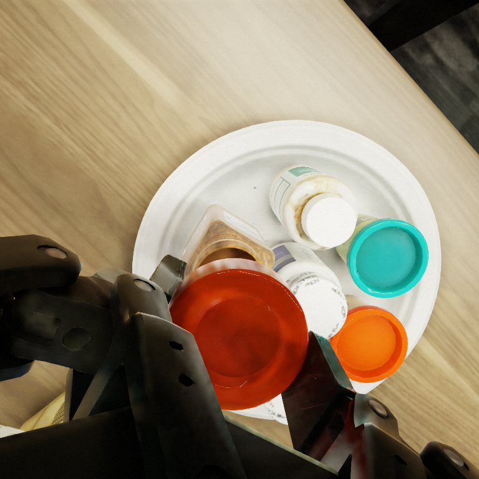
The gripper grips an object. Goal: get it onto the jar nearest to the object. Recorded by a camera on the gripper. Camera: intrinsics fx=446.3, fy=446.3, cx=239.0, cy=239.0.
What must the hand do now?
Swing the object's rear end 3 degrees to the far side, pivoting on its leading end. Move the object 0.9 mm right and 8.5 mm to the far side. Then slide it straight on.
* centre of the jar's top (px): (229, 280)
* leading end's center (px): (232, 324)
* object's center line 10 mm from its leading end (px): (234, 335)
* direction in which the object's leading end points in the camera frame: [-0.06, -0.14, 0.99]
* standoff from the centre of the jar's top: 76.7 mm
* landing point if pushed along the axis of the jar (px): (225, 264)
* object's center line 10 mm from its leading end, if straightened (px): (234, 337)
